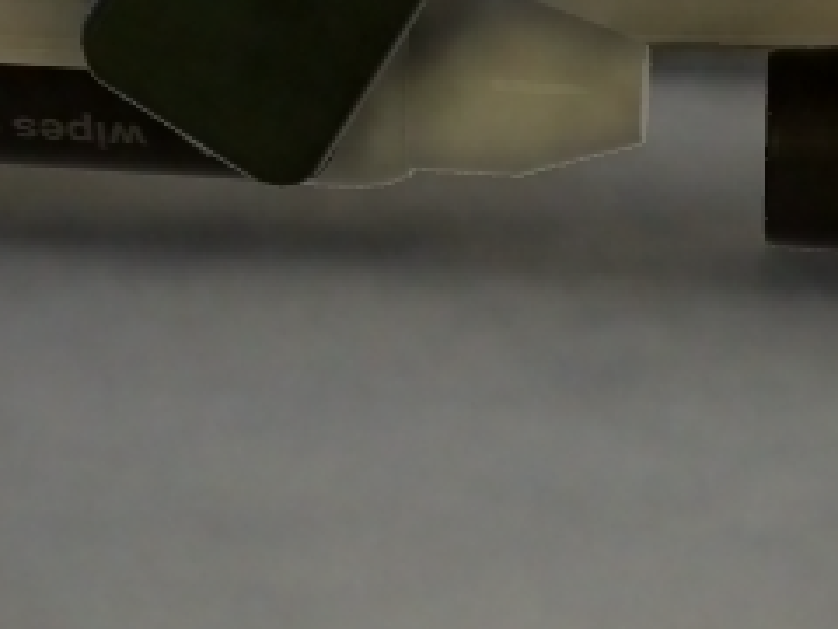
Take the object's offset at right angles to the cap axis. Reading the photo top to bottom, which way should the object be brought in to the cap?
Toward the bottom
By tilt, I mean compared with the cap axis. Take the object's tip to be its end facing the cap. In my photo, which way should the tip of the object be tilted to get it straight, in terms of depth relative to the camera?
Away from the camera
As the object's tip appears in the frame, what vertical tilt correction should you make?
Tip tilted up
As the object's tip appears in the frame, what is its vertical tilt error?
Tip tilted down
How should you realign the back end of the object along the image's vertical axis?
Tilt it down
